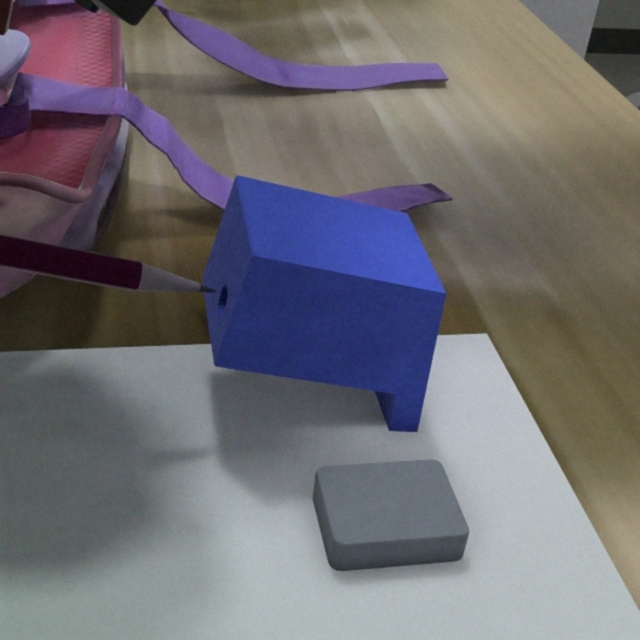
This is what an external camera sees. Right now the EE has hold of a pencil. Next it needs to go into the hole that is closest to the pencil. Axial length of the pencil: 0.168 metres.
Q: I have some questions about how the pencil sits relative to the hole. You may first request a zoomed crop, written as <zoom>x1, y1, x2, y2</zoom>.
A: <zoom>120, 220, 260, 360</zoom>
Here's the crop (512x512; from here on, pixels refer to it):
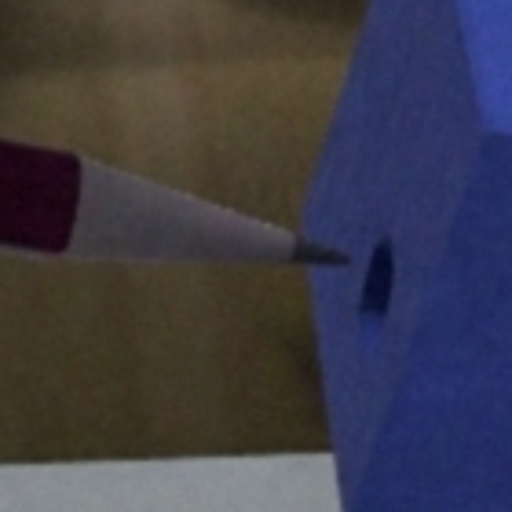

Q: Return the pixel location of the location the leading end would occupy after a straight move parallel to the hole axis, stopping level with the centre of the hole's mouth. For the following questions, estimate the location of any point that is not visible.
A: (381, 266)

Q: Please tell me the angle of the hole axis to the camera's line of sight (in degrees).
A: 76

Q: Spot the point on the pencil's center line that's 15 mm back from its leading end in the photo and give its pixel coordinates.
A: (150, 223)

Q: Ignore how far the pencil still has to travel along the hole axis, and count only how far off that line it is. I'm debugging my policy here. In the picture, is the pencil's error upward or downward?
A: Upward

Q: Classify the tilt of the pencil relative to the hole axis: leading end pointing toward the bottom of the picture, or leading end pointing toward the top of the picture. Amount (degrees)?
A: 0°

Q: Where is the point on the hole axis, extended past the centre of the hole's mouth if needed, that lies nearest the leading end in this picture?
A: (342, 289)

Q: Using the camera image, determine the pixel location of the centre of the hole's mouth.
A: (375, 295)

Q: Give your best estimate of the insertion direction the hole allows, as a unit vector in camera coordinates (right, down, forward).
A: [0.93, 0.16, 0.34]

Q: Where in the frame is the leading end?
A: (348, 260)

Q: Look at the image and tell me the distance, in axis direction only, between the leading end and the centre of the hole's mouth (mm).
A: 2.6
